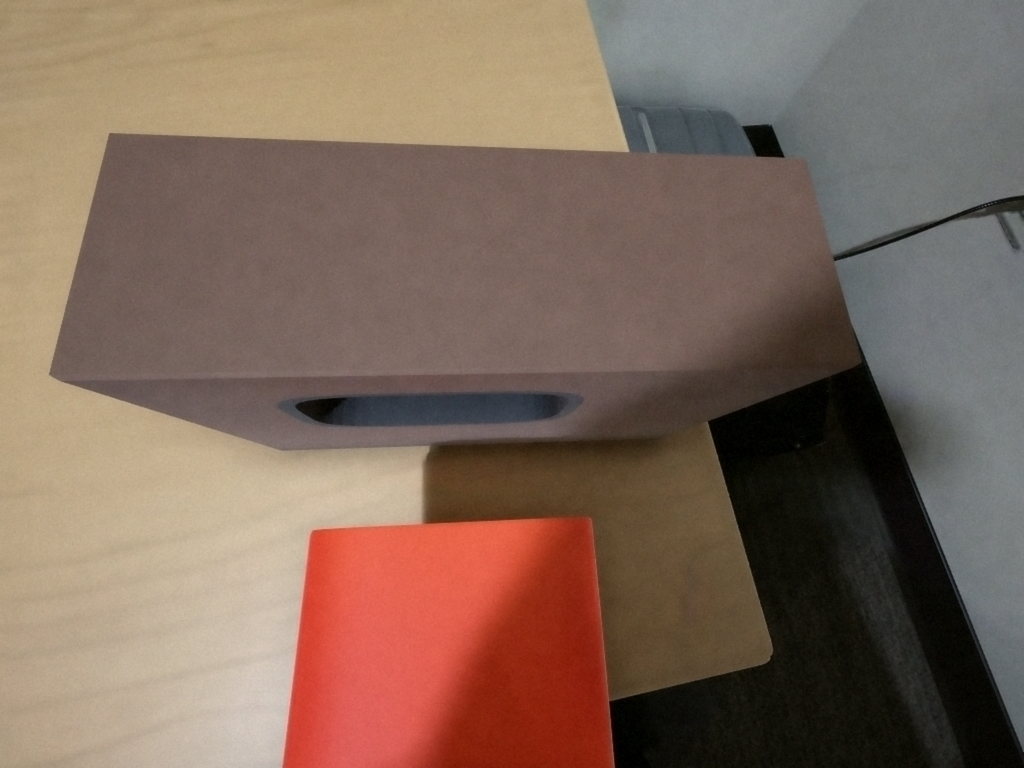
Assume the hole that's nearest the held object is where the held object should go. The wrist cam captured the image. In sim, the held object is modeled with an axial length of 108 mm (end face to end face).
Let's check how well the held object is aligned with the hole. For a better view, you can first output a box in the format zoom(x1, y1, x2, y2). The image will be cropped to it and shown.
zoom(160, 168, 760, 768)
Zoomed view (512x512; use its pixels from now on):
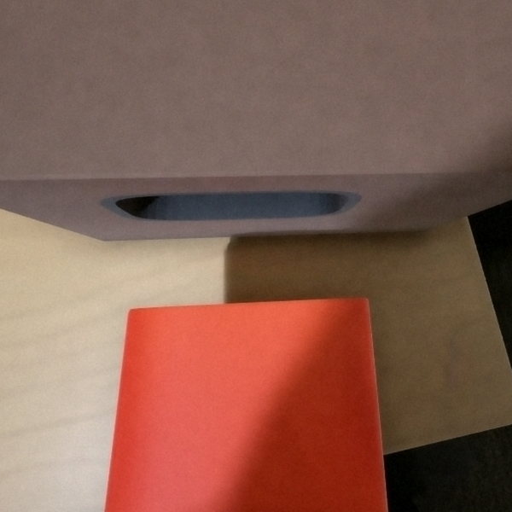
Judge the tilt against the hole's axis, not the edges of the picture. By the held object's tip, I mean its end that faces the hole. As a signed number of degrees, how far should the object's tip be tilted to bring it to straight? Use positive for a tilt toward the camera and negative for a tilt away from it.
+4.8°
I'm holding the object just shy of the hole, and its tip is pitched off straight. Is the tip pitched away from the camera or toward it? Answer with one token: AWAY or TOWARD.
AWAY
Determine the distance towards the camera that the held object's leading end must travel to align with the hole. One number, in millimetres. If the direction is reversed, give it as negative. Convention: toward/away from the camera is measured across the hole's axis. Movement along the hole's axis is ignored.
-2.0
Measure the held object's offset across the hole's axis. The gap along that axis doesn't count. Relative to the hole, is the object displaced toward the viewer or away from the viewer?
Toward the viewer
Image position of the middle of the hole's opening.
(237, 208)
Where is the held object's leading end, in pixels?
(252, 303)
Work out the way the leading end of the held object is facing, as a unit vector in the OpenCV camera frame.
[-0.04, -0.94, 0.35]
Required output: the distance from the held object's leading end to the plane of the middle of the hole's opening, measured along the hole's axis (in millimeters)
18.2
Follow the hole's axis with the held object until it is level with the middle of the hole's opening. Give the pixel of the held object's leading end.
(251, 205)
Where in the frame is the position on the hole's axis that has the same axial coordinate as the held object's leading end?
(237, 303)
